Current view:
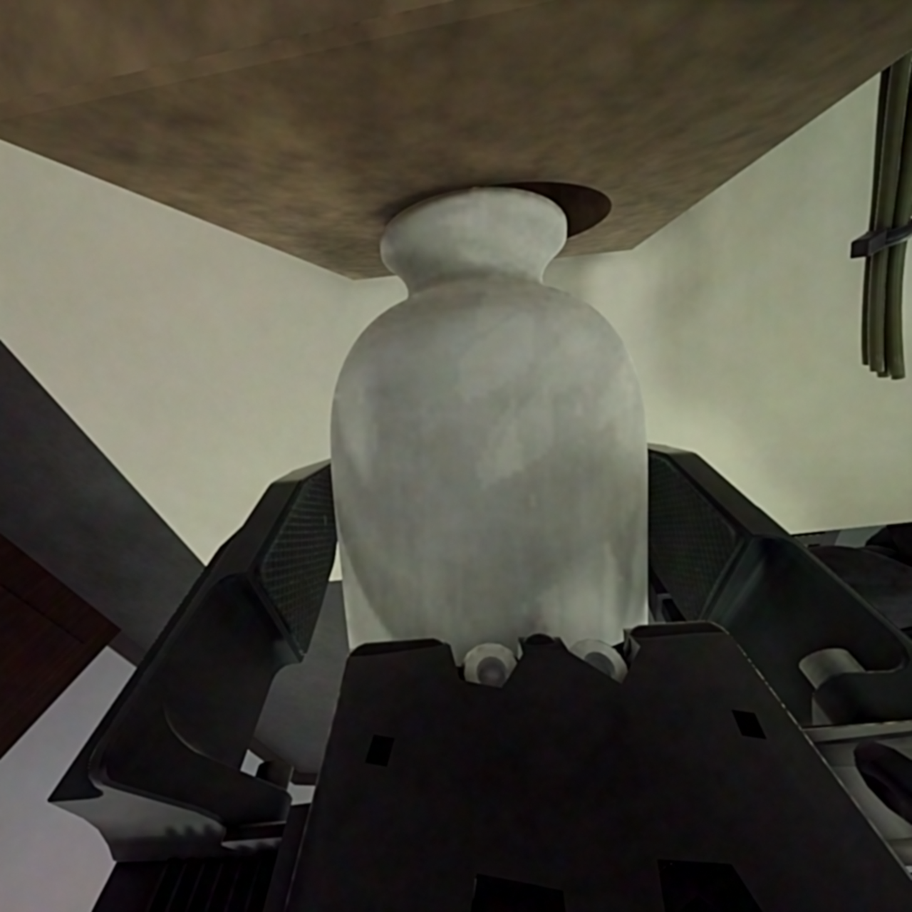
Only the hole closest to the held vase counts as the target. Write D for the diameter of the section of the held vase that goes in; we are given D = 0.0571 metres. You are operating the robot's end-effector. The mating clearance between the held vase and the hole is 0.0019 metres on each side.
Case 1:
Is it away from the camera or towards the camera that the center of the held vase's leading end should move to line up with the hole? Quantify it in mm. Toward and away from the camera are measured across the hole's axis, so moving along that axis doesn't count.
away, 12.4 mm

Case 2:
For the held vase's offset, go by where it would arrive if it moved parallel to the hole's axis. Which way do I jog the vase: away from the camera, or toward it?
away

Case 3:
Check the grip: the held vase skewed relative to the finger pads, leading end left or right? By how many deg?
left, 0.2°

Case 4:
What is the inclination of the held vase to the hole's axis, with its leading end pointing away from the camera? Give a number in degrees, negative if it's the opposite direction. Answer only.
11.2

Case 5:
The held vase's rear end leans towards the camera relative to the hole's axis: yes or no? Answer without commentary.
yes

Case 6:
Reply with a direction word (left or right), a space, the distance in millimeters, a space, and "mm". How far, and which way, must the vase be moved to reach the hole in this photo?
right 6.0 mm

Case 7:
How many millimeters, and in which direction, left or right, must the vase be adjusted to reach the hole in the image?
6.0 mm, right

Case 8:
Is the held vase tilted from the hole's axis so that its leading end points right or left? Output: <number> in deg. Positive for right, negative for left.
-0.9
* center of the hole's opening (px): [493, 229]
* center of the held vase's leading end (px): [471, 245]
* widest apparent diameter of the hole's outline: 229 px
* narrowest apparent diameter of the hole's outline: 69 px
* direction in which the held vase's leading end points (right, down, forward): [-0.07, -0.99, -0.11]
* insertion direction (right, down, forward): [-0.07, -0.95, -0.30]
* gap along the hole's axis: 6.3 mm
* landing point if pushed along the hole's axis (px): [470, 217]
